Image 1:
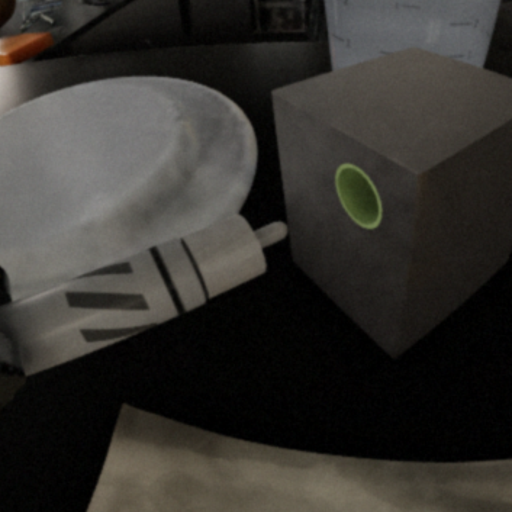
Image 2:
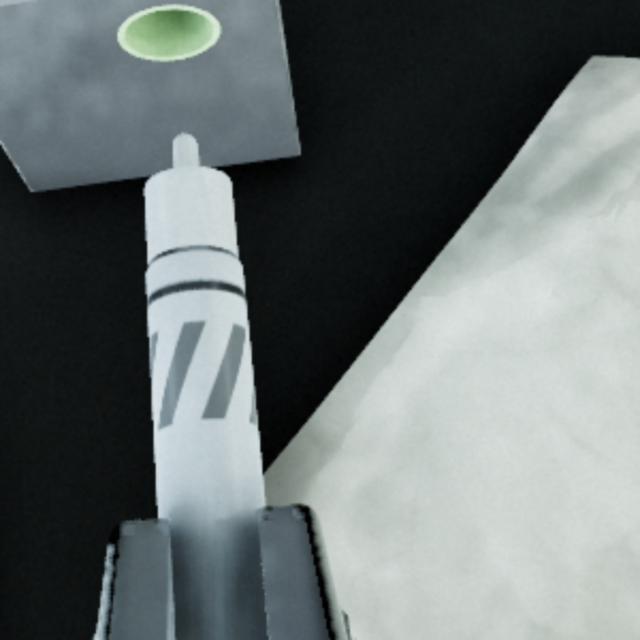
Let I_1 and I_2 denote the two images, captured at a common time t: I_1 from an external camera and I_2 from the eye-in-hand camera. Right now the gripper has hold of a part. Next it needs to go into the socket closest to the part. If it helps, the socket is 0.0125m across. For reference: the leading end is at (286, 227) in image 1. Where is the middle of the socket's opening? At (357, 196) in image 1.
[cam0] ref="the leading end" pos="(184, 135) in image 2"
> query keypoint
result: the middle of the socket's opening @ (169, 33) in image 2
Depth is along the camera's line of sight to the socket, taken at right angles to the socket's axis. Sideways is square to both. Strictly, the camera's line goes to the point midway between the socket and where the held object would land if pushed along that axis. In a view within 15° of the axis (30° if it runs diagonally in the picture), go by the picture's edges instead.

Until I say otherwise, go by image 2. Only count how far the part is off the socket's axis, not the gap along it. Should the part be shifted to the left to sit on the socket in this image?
Yes
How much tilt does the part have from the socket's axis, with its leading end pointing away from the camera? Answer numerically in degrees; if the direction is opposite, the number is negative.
+0.8
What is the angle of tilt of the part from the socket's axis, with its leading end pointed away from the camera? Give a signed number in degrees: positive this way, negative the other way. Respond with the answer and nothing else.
+0.8
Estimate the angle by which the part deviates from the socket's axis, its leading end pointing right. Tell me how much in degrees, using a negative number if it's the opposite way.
+0.7
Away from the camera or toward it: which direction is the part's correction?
Away from the camera.
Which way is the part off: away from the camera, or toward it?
toward
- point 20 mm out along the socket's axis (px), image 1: (272, 240)
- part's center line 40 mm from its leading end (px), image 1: (70, 319)
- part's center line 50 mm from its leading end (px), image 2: (214, 544)
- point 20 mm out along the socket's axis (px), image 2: (179, 163)
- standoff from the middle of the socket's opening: 17.4 mm
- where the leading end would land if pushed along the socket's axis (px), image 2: (174, 22)
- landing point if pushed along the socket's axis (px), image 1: (361, 188)
